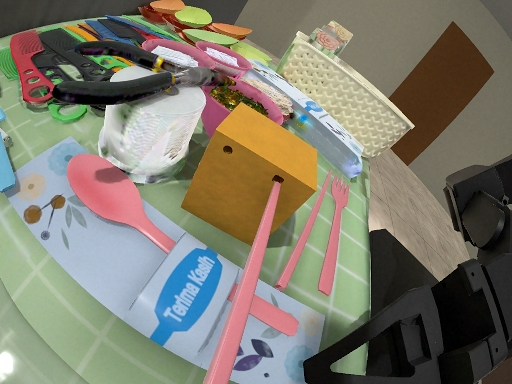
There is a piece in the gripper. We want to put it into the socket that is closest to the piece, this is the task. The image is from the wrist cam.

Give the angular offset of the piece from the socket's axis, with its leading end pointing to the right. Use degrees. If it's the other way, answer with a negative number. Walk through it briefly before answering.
Leading end at (277, 184)
50 mm back along its center line: (250, 272)
If it were straight, that would be at (254, 274)
The difference has a component of 3.5 px to the left
At about 3.01 px/mm, that's 3.5 / 3.01 = 1.2 mm
Its back end leans asin(1.2 / 50) = 1° that way, so its leading end points to the right
Final answer: 1
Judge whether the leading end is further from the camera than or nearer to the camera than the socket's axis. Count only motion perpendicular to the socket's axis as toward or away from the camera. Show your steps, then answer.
Leading end at (277, 184), socket at (277, 179)
Gap along the axis ≈ 0.3 mm
Pushed straight in, it lands at (277, 184)
Its miss has a component of 4.3 px further from the camera
Scale that way ≈ 1.66 px/mm
Offset = 4.3 / 1.66 = 2.6 mm
Final answer: further
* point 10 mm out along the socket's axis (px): (274, 192)
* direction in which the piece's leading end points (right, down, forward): [0.24, -0.61, 0.76]
